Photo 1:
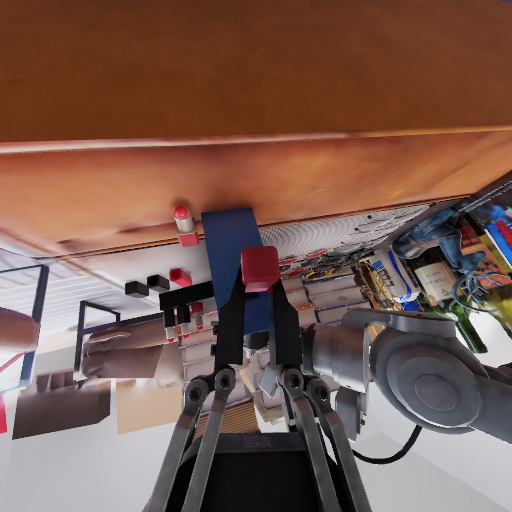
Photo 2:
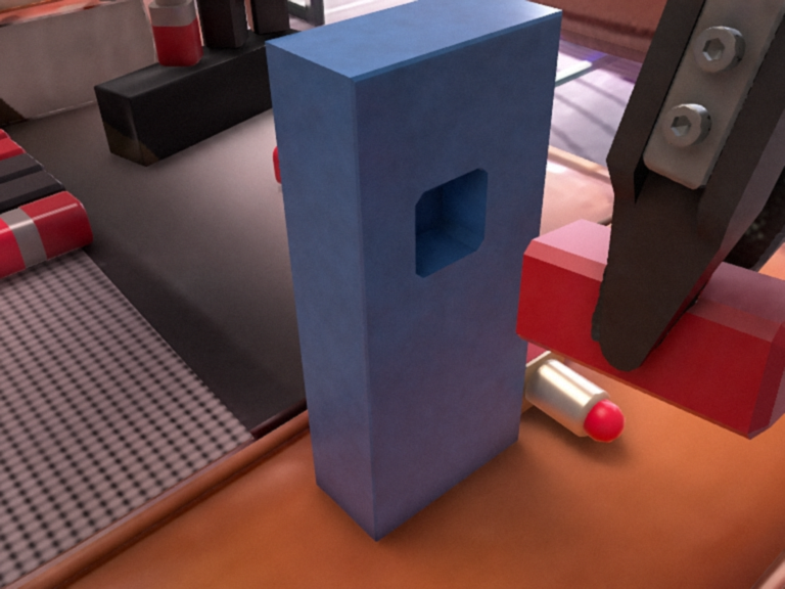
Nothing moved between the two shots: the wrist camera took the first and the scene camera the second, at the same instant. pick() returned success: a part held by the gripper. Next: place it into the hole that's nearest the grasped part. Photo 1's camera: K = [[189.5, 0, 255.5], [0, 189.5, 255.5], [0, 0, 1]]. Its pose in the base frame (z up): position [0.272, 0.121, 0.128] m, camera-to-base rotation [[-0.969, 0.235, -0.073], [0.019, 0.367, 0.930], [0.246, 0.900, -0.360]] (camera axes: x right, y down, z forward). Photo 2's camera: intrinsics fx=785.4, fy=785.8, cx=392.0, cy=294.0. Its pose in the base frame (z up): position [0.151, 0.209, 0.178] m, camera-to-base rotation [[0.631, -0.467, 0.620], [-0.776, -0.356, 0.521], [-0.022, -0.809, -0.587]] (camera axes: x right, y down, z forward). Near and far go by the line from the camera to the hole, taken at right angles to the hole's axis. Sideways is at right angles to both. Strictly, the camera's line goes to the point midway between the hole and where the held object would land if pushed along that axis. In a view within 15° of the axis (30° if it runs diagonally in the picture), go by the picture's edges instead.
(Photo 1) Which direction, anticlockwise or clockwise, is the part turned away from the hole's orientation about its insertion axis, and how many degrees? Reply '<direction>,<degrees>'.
clockwise,8.5
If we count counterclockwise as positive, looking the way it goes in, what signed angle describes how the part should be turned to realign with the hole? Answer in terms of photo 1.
8.5°
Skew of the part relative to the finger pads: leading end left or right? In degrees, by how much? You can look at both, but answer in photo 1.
Right, 0.4 deg
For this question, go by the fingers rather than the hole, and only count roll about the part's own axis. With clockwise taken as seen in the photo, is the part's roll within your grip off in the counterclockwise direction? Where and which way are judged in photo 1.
Yes
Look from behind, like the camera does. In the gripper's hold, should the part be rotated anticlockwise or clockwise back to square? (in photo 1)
It should be rotated clockwise by 6.6 degrees.
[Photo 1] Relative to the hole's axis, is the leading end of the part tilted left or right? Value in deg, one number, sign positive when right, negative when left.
0.2
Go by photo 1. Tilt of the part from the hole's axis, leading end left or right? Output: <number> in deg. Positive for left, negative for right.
-0.2
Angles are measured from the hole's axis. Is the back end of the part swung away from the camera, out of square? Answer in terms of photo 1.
No
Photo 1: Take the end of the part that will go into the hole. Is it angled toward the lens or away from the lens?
Away from the lens
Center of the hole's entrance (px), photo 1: (248, 287)
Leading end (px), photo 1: (253, 278)
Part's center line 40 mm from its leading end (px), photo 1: (260, 265)
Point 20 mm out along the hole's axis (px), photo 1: (251, 281)
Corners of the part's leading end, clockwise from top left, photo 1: (239, 266), (265, 265), (268, 290), (241, 292)
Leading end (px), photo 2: (551, 278)
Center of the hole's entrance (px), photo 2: (451, 223)
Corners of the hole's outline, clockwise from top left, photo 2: (415, 196), (488, 163), (483, 246), (415, 282)
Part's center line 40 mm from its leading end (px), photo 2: (758, 355)
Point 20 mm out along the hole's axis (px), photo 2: (521, 260)
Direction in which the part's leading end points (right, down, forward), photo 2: [-0.70, -0.32, 0.63]
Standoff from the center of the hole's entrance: 28 mm
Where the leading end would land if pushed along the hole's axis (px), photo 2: (450, 223)
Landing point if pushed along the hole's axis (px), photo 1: (249, 287)
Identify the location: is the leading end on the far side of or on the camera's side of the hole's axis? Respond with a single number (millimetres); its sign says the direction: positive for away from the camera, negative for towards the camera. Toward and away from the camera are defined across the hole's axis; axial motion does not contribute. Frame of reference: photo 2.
0
